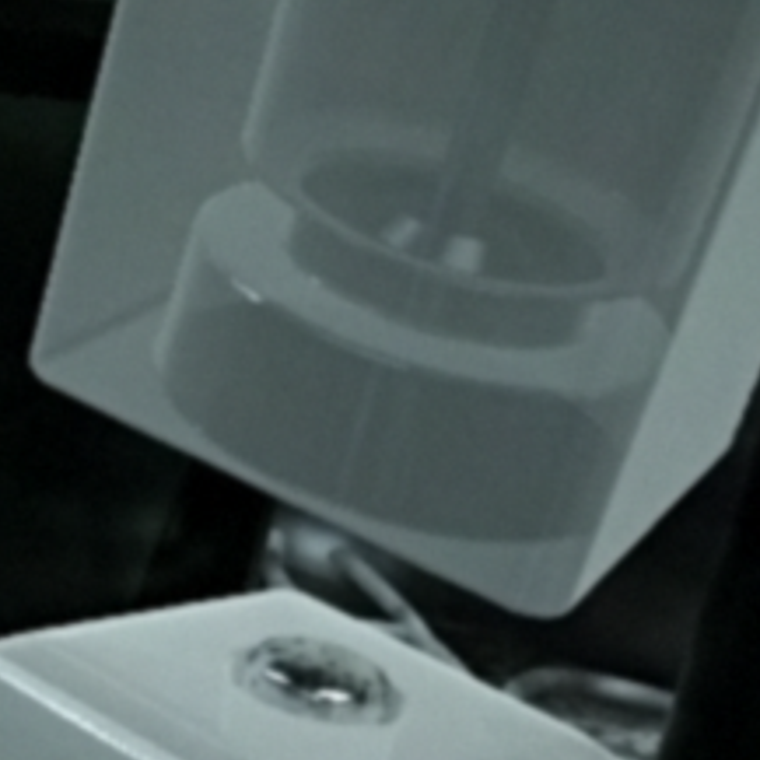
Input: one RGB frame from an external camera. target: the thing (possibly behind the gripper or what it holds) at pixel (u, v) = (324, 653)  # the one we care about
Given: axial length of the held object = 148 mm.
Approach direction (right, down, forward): [-0.18, 0.94, 0.28]
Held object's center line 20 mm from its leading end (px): [462, 194]

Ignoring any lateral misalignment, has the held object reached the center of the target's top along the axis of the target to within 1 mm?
No

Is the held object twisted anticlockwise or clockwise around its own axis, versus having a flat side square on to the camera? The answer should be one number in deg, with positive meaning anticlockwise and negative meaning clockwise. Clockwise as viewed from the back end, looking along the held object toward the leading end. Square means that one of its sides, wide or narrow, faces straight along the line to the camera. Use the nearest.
-17
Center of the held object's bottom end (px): [389, 412]
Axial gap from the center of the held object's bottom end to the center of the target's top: 22.4 mm
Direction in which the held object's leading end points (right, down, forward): [-0.21, 0.87, 0.45]

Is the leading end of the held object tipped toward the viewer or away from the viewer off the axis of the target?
Away

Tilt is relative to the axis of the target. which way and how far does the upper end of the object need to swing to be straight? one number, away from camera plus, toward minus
+10°
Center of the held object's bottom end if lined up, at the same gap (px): [383, 410]

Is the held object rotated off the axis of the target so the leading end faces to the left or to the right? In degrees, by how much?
4° left
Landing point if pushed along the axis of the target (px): [329, 656]
